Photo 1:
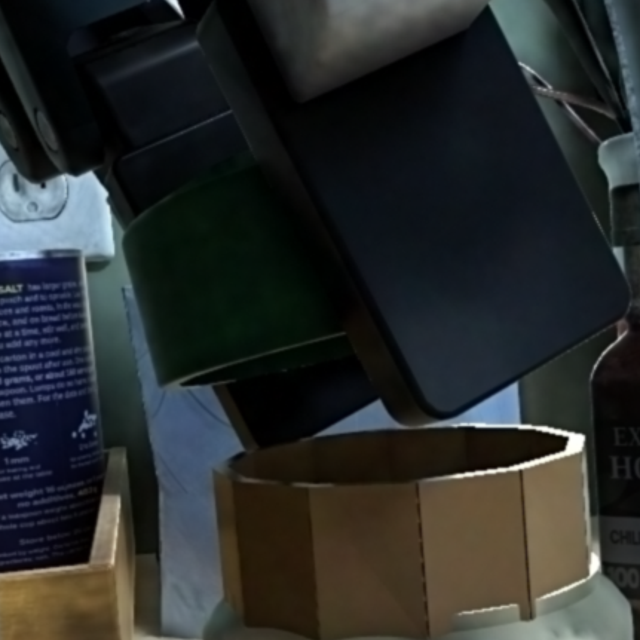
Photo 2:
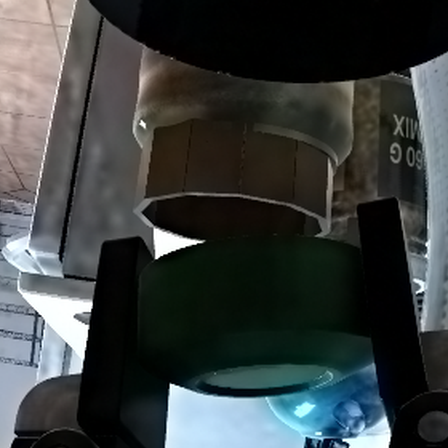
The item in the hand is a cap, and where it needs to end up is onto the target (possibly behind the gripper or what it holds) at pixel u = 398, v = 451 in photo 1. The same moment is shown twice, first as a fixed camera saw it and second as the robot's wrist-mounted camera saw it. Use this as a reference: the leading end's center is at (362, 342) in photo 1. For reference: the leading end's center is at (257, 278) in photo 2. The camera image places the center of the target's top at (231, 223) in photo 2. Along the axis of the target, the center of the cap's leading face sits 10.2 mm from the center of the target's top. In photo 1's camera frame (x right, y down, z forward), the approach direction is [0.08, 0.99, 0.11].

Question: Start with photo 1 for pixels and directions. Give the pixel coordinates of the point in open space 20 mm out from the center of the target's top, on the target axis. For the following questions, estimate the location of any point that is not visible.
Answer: (382, 239)

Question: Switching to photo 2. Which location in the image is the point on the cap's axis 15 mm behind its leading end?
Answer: (262, 362)

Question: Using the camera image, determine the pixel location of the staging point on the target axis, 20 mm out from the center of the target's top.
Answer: (220, 332)

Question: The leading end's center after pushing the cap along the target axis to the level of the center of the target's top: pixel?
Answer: (262, 222)

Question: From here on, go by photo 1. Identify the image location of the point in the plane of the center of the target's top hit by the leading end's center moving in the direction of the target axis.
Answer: (370, 445)

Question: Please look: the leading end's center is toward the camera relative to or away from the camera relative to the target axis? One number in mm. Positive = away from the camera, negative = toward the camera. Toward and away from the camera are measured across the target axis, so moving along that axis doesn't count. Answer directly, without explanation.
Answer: 5.1

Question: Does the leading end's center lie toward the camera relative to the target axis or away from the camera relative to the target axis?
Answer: away

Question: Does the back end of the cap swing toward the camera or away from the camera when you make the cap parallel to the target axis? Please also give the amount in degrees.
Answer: toward, 7°

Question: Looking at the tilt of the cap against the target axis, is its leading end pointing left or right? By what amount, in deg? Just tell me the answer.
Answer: right, 9°

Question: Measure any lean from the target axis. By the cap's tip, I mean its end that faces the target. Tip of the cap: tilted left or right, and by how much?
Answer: Right by 9°

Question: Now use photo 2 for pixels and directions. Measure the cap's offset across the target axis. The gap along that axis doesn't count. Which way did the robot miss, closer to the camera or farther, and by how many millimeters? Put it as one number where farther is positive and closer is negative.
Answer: -2.0 mm

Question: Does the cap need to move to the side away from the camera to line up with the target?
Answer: Yes

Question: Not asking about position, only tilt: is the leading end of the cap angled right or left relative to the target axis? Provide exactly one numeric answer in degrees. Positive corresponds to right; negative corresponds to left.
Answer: -8
